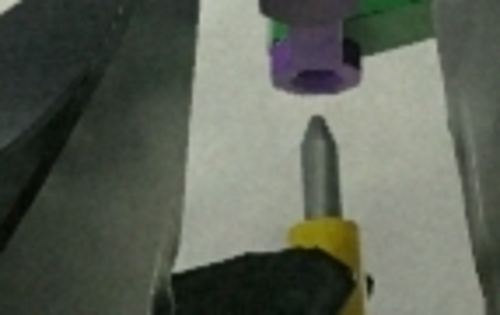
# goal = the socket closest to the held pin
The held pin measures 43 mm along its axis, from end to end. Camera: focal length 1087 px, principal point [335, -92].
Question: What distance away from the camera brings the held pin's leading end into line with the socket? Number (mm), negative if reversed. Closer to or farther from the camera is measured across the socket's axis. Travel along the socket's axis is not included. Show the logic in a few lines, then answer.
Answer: Leading end at [317, 116], socket at [316, 79]
Gap along the axis ≈ 5.0 mm
Pushed straight in, it lands at [316, 92]
Its miss has a component of 13.3 px farther from the camera
Scale that way ≈ 1.86 px/mm
Offset = 13.3 / 1.86 = 7.2 mm
Answer: -7.2
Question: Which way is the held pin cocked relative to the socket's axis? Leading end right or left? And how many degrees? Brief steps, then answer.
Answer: Leading end at [317, 116]
20 mm back along its center line: [323, 216]
If it were straight, that would be at [320, 216]
The difference has a component of 3.0 px right
At about 5.24 px/mm, that's 3.0 / 5.24 = 0.6 mm
Its back end leans asin(0.6 / 20) = 2° that way, so its leading end points left
Answer: Left, 2°
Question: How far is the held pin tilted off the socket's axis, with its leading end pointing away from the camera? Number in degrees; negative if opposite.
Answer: 0
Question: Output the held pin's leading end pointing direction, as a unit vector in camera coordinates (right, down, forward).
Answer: [-0.07, -0.86, 0.51]
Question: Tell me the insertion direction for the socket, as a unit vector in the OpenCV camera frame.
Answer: [-0.04, -0.86, 0.51]
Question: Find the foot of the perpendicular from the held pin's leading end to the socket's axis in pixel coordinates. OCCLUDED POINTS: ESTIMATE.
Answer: [317, 103]
